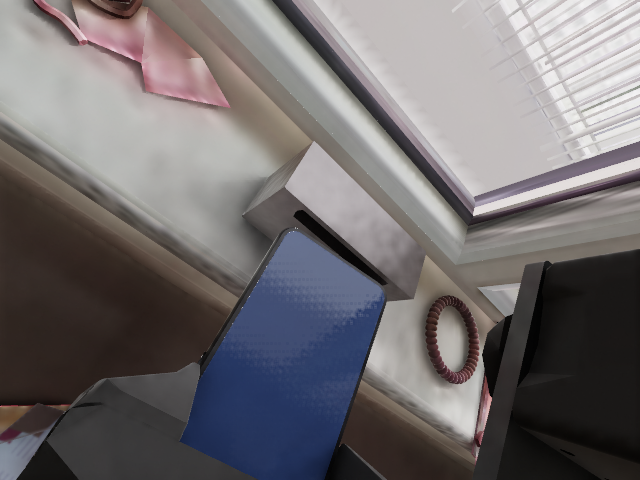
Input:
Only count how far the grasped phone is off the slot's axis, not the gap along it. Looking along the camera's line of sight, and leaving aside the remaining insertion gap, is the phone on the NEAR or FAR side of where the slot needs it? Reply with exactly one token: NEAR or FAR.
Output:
NEAR
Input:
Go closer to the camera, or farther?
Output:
Farther.
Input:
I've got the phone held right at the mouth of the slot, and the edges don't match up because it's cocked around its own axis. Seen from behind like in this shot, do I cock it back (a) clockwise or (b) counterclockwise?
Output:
a
